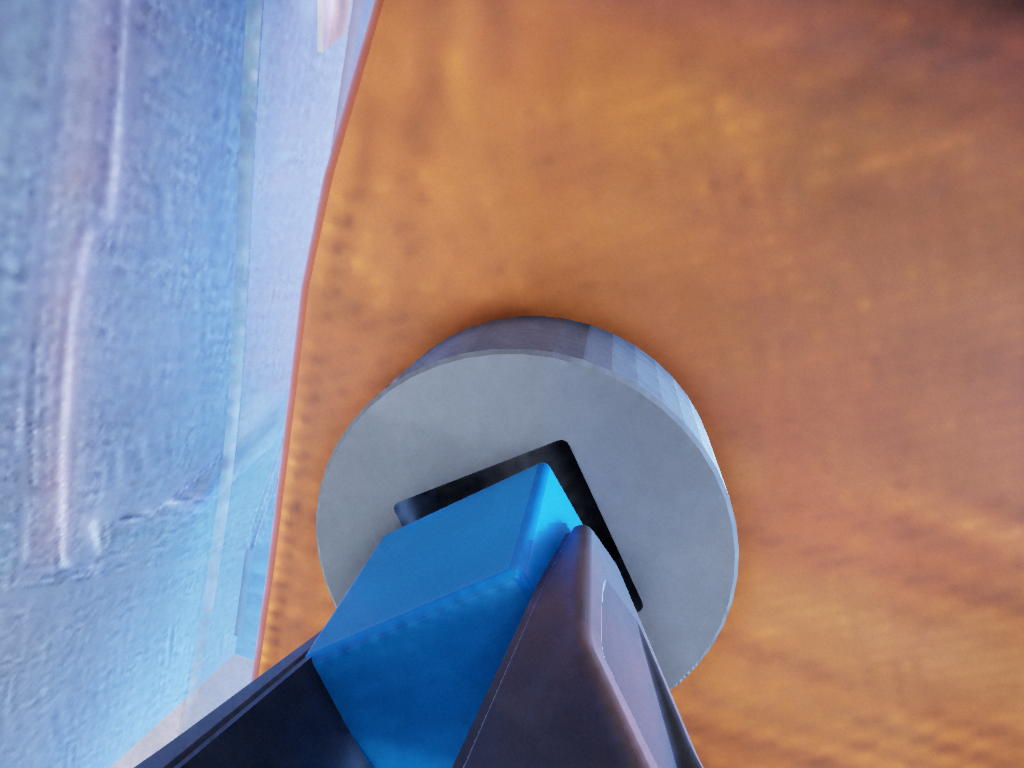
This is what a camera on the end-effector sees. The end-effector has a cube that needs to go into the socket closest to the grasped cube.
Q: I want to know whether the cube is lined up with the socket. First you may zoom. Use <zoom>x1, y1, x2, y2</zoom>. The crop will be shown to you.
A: <zoom>250, 258, 760, 768</zoom>
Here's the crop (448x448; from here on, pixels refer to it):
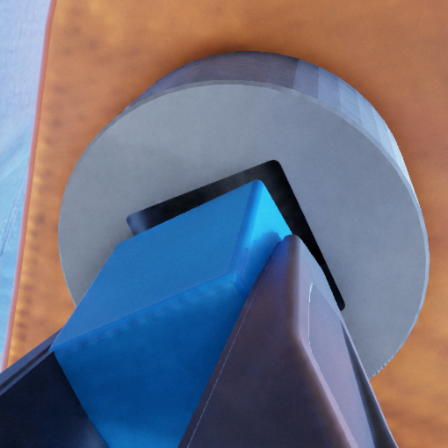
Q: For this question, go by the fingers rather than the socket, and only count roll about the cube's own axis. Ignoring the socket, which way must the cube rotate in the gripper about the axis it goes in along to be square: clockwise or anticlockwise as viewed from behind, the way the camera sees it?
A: clockwise
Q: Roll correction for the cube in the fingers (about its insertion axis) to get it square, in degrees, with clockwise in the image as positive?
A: 5°
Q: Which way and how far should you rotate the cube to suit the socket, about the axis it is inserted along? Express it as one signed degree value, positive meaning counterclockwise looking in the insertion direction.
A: -4°
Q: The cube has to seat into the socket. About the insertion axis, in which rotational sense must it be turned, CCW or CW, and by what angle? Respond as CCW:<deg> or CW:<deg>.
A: CW:4
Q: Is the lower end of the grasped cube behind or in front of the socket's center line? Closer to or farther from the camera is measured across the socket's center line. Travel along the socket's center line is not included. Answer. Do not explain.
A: behind
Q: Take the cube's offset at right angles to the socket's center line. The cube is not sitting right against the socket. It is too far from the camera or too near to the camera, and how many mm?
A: Too far from the camera, by 2.3 mm.
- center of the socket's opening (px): [235, 263]
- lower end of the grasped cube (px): [228, 281]
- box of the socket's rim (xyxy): [123, 157, 348, 356]
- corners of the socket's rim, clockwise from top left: [123, 217], [277, 157], [348, 309], [197, 356]
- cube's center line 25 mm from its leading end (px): [200, 385]
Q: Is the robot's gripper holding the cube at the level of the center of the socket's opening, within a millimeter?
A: no
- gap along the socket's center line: 2.6 mm
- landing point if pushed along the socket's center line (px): [230, 273]
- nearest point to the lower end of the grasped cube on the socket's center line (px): [233, 270]
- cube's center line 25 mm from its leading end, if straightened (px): [200, 384]
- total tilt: 0 degrees
